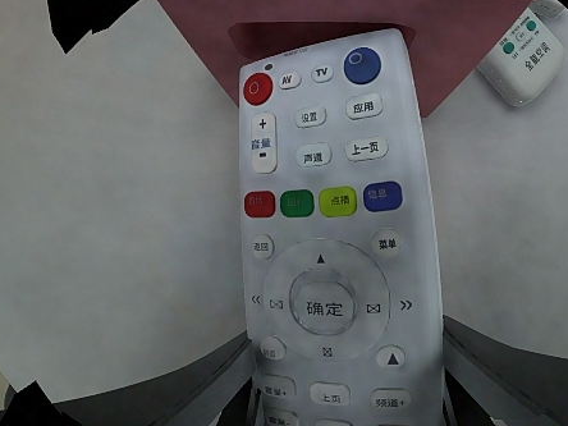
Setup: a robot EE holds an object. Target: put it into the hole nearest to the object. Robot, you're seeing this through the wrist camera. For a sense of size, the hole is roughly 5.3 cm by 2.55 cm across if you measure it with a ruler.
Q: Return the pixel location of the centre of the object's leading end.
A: (321, 53)

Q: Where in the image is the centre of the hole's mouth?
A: (321, 44)

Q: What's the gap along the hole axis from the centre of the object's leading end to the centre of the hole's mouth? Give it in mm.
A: 1.6 mm

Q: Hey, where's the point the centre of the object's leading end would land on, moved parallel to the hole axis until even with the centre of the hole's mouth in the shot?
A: (321, 48)

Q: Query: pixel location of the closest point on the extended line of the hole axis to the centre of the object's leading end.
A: (321, 49)

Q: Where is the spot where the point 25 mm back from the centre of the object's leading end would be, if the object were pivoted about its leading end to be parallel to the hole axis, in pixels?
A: (319, 136)

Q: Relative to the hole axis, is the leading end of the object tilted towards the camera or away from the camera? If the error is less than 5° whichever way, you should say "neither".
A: neither

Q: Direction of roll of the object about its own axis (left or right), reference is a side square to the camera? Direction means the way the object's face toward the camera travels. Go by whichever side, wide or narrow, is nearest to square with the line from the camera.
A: Left

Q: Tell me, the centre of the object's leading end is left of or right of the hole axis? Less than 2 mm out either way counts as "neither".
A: neither

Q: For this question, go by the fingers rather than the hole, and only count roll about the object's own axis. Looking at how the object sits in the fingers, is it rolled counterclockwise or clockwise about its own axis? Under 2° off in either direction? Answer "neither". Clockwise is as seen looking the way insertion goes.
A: Counterclockwise

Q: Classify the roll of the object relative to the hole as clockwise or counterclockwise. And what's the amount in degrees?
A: 21° counterclockwise

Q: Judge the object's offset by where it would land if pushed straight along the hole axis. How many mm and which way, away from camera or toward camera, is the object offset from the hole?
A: 3.0 mm away from the camera.

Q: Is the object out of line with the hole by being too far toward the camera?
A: No
